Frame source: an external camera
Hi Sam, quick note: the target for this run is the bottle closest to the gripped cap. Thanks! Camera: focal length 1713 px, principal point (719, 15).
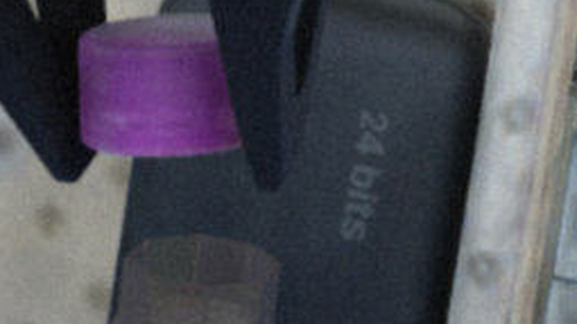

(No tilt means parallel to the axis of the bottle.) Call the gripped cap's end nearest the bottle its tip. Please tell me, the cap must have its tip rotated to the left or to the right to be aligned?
To the left.

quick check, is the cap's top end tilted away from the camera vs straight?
yes

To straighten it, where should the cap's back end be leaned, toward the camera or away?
It should be leaned toward the camera.

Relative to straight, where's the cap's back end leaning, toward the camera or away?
It's leaning away from the camera.

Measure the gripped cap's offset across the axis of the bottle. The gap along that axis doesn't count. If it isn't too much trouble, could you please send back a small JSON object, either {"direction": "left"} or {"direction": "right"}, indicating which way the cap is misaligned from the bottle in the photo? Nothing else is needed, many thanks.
{"direction": "left"}

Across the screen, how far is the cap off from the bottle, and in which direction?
5.7 mm to the left
